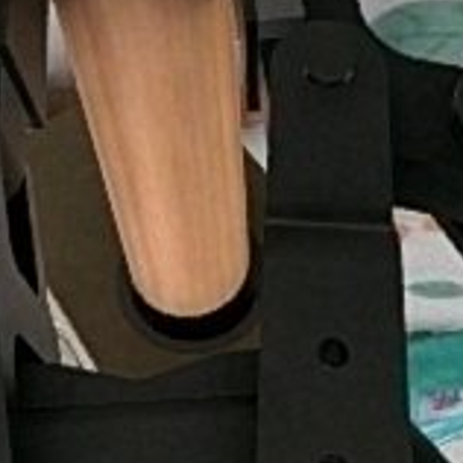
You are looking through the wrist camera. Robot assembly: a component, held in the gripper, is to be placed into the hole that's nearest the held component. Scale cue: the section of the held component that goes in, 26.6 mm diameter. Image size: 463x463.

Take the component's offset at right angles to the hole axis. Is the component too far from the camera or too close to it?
Too far from the camera, by 2.7 mm.
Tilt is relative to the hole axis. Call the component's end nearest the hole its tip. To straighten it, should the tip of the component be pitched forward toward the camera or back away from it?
The tip should be pitched back away from the camera.
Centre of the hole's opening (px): (192, 277)
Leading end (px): (188, 260)
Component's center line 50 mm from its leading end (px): (165, 131)
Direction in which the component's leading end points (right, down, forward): [0.14, 0.66, 0.74]
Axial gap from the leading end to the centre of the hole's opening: 2.8 mm
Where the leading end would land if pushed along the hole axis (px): (189, 266)
